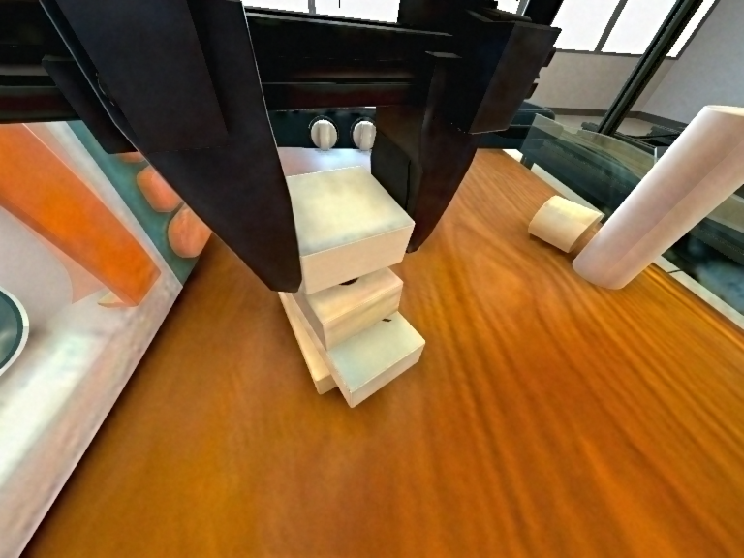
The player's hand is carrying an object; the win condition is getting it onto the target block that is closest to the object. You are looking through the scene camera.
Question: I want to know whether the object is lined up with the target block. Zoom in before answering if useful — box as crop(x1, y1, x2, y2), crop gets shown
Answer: crop(210, 150, 450, 390)
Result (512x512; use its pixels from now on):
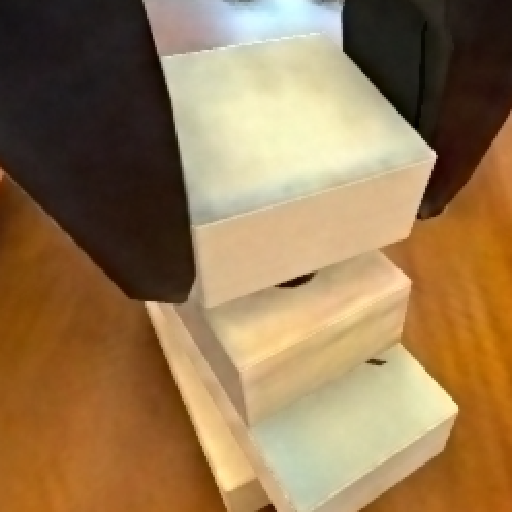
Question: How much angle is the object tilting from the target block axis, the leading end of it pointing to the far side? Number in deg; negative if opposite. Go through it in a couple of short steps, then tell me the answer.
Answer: Leading end at (270, 198)
10 mm back along its center line: (271, 144)
If it were straight, that would be at (266, 137)
The difference has a component of 5.8 px to the near side
At about 4.02 px/mm, that's 5.8 / 4.02 = 1.4 mm
Its top leans asin(1.4 / 10) = 8° that way, so its leading end points to the far side
So: 8
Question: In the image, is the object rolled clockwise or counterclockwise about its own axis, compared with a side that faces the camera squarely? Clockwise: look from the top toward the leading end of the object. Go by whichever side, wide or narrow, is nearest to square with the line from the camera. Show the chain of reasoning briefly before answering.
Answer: Across its leading end, its midline runs from (165, 227) to (359, 173)
Square to the camera, that would run from (161, 192) to (372, 203)
So it's rolled about 25° counterclockwise
So: Counterclockwise
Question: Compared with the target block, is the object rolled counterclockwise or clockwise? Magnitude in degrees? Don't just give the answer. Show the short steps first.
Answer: Across its leading end, its midline runs from (165, 227) to (359, 173)
Matched to the target block, that would run from (169, 235) to (354, 167)
So it's rolled about 6° clockwise
So: Clockwise, 6°
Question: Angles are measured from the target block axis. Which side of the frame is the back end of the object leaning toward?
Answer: Right
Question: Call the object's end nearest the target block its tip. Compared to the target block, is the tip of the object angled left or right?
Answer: Left.
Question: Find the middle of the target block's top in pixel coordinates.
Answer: (282, 263)
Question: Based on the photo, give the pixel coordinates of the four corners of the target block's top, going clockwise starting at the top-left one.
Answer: (154, 245), (313, 187), (414, 281), (238, 372)
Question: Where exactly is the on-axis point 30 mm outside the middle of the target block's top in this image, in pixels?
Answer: (273, 79)
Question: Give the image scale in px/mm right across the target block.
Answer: 6.3
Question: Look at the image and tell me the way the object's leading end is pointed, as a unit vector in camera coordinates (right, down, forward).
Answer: [-0.14, 0.59, 0.79]
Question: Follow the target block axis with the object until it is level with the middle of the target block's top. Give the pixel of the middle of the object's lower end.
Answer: (273, 253)
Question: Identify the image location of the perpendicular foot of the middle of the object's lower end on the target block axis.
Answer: (279, 208)
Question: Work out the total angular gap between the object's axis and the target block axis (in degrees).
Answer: 9°
